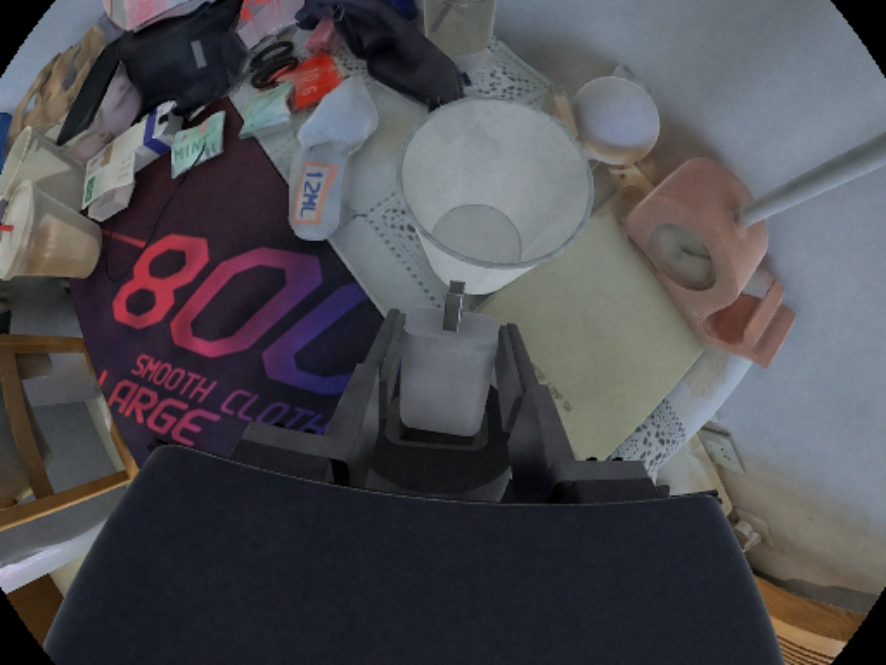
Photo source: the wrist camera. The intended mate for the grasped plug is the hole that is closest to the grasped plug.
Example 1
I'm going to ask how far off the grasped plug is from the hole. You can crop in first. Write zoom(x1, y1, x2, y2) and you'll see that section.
zoom(300, 220, 580, 500)
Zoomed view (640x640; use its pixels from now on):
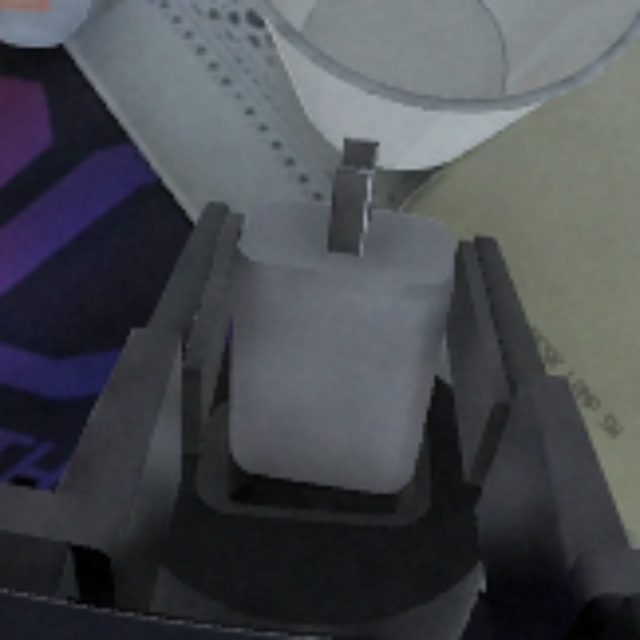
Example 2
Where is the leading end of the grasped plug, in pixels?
(325, 446)
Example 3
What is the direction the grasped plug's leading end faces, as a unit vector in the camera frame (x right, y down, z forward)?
[-0.08, 0.85, 0.52]
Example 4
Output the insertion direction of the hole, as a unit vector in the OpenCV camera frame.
[-0.06, 0.84, 0.53]
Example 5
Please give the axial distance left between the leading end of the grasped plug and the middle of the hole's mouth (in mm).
6 mm
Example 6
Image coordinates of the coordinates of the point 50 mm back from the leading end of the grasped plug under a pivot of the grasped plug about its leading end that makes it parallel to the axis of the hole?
(341, 254)
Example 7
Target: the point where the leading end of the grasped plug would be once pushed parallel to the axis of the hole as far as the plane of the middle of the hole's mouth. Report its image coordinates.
(323, 464)
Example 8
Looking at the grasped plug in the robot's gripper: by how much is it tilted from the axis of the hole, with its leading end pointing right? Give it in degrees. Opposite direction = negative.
-1
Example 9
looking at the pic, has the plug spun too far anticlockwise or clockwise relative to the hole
clockwise
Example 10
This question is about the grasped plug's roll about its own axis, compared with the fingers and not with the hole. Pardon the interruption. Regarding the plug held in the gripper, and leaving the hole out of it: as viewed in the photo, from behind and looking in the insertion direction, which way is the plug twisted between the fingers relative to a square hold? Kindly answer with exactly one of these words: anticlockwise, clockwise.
clockwise
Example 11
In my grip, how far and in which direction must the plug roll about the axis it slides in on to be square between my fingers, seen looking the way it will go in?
6° counterclockwise
